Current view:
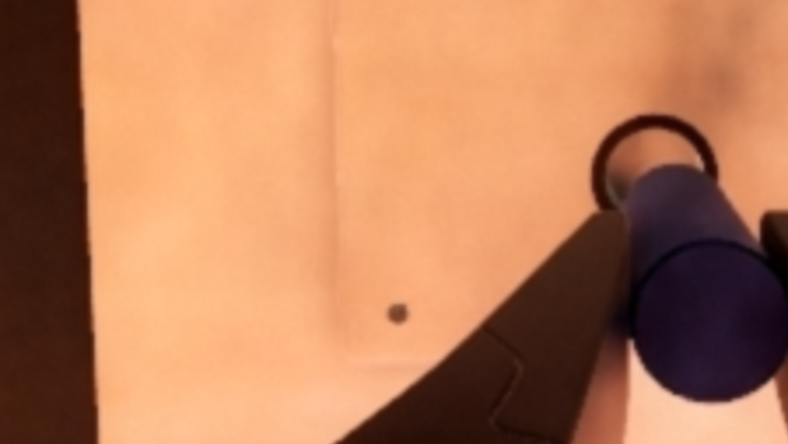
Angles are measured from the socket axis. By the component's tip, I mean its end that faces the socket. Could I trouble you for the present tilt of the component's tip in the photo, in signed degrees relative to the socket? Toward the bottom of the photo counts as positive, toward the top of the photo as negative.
+4°
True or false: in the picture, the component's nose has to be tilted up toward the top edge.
True
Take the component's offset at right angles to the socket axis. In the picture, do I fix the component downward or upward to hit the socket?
Fix it upward in the picture.
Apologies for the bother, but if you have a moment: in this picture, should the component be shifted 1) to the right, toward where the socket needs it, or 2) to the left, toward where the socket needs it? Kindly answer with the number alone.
2
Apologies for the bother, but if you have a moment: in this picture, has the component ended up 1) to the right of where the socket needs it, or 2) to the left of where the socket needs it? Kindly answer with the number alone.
1
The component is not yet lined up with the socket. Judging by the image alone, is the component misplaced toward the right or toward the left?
Toward the right
